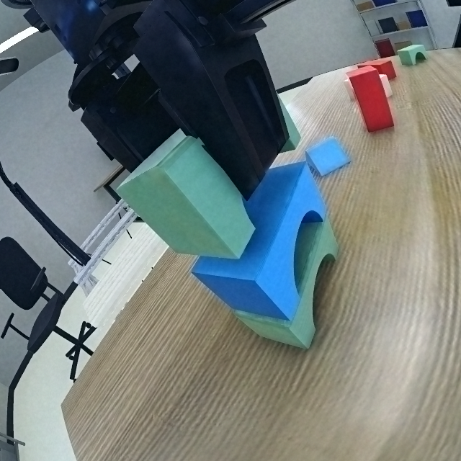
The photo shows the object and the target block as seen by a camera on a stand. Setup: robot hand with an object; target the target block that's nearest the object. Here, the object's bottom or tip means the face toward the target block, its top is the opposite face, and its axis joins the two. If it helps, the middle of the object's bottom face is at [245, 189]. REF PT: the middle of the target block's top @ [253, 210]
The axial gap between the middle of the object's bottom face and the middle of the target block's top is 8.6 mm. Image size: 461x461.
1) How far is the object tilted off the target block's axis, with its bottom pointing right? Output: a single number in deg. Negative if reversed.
0.8

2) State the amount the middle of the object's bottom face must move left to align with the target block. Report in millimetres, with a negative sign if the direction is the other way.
2

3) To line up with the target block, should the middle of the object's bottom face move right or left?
left

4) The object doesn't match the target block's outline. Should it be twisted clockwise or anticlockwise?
anticlockwise

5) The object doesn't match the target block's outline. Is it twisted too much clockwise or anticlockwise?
clockwise

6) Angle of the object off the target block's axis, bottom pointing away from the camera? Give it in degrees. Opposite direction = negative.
0.2
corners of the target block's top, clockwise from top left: [251, 171], [306, 158], [255, 281], [188, 272]
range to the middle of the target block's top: 8.8 cm
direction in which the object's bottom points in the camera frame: [0.54, 0.66, 0.53]
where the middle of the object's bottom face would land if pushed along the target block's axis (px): [256, 206]
